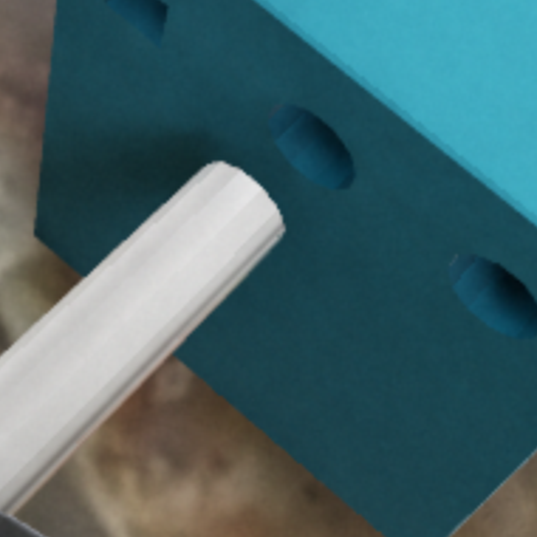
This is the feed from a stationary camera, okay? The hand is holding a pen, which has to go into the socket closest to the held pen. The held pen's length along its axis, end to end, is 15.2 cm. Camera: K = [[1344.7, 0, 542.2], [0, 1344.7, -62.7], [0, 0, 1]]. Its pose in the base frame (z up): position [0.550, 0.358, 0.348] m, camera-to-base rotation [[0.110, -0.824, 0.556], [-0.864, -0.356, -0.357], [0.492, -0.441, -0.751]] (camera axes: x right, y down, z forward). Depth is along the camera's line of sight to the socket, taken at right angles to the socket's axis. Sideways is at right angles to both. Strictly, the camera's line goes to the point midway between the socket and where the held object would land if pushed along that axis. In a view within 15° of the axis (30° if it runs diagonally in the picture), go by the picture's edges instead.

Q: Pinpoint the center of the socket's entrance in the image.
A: (311, 147)

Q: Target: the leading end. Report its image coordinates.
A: (244, 202)

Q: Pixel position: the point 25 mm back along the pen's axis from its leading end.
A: (42, 399)

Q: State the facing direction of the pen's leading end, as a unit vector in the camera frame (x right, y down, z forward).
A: [0.54, -0.54, 0.65]

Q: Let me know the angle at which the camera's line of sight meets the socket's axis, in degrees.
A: 61.8°

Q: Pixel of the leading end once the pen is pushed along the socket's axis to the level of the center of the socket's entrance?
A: (295, 151)

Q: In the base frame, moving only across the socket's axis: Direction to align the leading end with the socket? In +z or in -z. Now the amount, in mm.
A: +z, 3 mm

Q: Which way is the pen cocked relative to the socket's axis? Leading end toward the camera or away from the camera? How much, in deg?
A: Toward, 1.0°

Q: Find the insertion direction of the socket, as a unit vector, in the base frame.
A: [0.87, -0.50, 0.00]

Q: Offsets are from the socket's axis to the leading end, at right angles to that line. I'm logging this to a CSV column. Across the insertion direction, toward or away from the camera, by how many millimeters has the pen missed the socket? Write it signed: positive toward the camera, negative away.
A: -3

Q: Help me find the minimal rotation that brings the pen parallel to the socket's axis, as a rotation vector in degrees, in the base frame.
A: [1, 1, 0]
